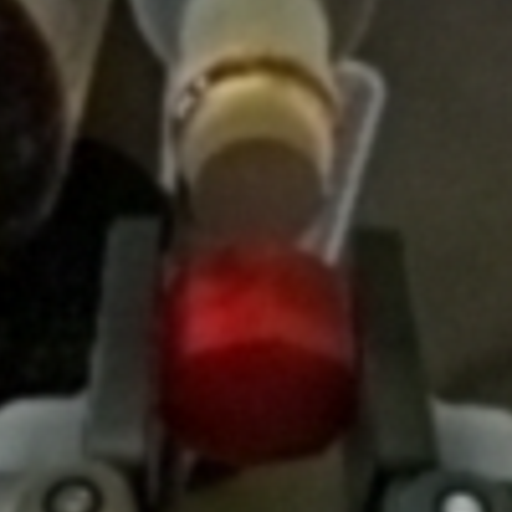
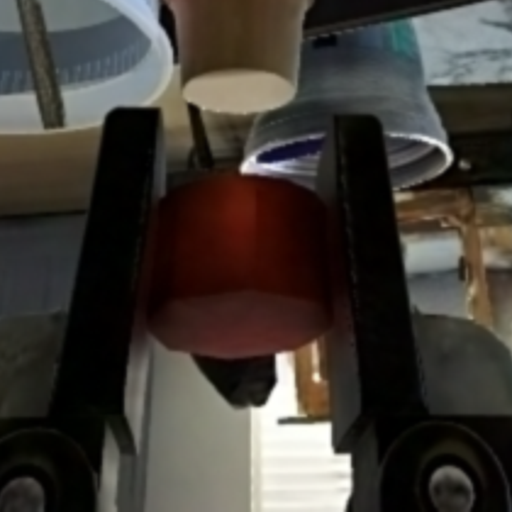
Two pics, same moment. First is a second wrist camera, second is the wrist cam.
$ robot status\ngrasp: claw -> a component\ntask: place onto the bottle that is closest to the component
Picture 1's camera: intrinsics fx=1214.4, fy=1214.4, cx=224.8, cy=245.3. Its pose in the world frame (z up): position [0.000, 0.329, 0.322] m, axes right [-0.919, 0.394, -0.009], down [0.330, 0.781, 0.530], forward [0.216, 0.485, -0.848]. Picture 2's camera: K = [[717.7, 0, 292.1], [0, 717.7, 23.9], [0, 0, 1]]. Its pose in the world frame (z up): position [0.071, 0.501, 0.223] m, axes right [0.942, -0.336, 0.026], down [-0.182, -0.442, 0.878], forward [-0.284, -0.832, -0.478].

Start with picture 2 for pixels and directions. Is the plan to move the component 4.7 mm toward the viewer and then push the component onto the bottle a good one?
No. That move goes the wrong way. Tilt the component's back end 13° away from the viewer, pivoting on its leading end. Move the component 4.7 mm away from the viewer. Then push it straight on.

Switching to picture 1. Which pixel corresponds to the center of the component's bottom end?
(256, 313)

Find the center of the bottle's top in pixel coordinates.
(257, 196)

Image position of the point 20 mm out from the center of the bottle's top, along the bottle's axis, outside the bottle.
(260, 277)

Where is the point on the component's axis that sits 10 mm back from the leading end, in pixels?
(257, 377)

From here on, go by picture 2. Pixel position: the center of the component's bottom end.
(240, 219)

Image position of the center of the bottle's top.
(239, 92)

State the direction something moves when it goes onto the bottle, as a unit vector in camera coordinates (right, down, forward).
[-0.03, -0.88, 0.48]

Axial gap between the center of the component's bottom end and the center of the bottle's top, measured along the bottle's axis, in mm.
20.9 mm

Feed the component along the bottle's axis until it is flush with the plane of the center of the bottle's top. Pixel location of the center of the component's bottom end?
(241, 80)

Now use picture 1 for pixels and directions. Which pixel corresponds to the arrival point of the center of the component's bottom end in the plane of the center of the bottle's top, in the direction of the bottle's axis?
(254, 225)
